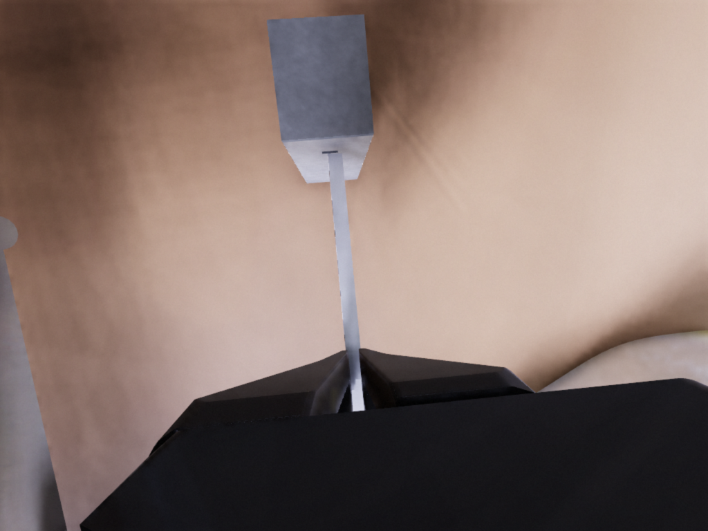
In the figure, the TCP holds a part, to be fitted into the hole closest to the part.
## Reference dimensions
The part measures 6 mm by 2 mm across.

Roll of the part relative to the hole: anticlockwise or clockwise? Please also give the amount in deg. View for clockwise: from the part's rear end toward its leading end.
Unclear from this view: somewhere between 17° clockwise and 16° anticlockwise. A closer look or another angle would help.
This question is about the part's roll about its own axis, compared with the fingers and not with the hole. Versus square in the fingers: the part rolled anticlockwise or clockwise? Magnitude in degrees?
Hard to tell from this view: somewhere between 26° clockwise and 7° anticlockwise. A closer look or another angle would help.
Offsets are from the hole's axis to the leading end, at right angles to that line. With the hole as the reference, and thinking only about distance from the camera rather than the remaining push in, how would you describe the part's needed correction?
Further from the camera
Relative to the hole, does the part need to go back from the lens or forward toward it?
Back from the lens, 8 mm.
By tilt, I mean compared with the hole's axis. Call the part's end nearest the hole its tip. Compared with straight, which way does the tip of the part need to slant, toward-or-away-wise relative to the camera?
Toward the camera
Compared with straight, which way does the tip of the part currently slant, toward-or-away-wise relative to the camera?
Away from the camera
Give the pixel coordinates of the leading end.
(334, 154)
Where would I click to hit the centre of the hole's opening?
(330, 152)
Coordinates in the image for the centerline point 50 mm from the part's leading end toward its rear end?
(345, 272)
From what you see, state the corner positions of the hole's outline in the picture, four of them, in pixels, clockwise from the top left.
(321, 151), (337, 150), (337, 152), (322, 153)
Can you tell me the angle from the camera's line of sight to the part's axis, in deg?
65°
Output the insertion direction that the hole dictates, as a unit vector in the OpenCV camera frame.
[-0.10, -0.99, -0.12]
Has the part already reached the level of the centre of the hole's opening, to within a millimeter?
No
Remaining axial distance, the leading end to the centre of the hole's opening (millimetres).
3 mm
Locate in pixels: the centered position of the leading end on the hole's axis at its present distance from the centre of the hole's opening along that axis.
(330, 159)
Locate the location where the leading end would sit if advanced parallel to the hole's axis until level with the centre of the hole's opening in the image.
(333, 146)
